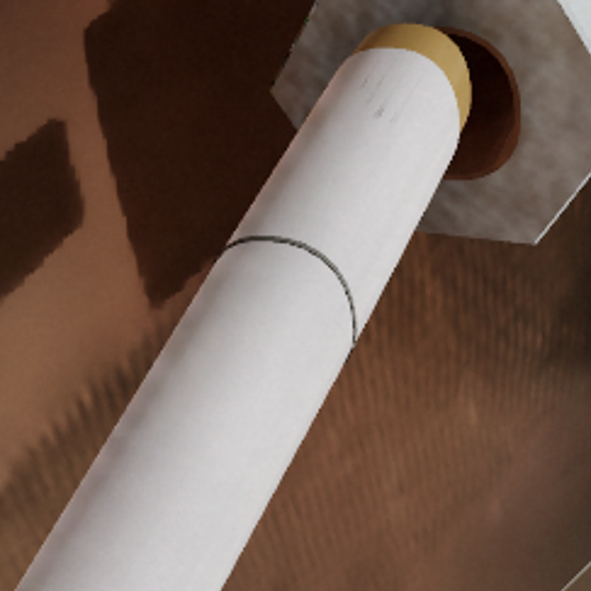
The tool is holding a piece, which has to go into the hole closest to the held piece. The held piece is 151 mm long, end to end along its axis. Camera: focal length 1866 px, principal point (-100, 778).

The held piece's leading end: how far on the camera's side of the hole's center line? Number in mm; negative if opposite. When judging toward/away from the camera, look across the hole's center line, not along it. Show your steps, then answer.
Leading end at (414, 81), hole at (442, 106)
Gap along the axis ≈ 5.0 mm
Pushed straight in, it lands at (430, 52)
Its miss has a component of 42.0 px towards the camera
Scale that way ≈ 8.07 px/mm
Offset = 42.0 / 8.07 = 5.2 mm
Final answer: 5.2
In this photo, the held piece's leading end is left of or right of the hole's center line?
Left
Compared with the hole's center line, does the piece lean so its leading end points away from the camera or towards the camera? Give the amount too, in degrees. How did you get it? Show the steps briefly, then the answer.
If it were straight, the piece would be seen about 39° from end-on
It's seen about 39° from end-on
Its back end leans 39 - 39 = 0°
Final answer: 0 degrees
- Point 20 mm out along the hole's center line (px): (376, 225)
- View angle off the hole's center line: 40 degrees
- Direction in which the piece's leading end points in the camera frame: [0.47, -0.76, 0.45]
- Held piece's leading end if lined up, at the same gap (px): (426, 134)
